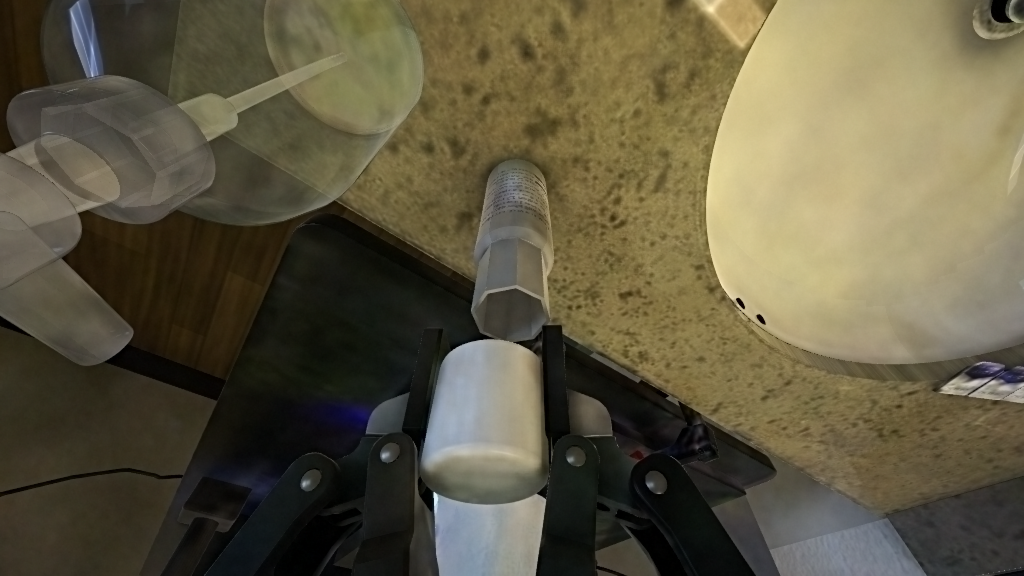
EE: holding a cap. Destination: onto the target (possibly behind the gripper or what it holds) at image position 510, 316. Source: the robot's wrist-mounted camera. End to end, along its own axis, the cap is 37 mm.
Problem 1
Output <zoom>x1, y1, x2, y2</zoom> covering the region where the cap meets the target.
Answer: <zoom>360, 210, 670, 520</zoom>
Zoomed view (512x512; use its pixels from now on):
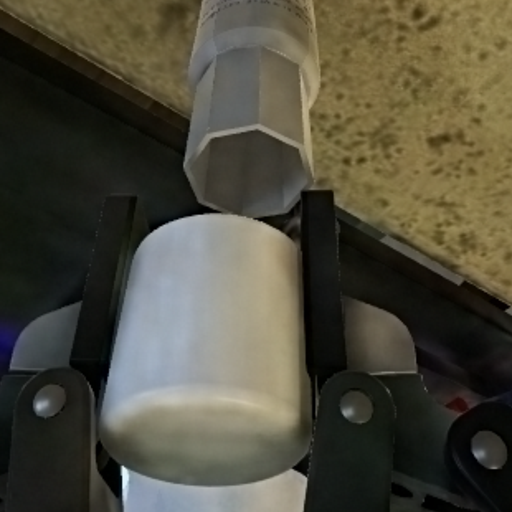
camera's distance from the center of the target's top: 14.2 cm
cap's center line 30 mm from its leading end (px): (211, 409)
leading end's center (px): (220, 265)
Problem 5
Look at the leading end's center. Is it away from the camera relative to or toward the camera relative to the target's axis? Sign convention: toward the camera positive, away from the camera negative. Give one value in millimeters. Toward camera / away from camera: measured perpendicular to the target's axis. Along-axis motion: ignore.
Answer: -5.0
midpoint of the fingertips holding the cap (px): (224, 216)
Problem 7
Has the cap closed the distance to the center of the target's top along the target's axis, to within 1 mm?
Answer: no
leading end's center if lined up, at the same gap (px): (246, 251)
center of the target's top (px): (249, 175)
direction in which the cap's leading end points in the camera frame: [0.01, -0.64, 0.77]
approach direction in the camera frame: [0.03, -0.62, 0.78]
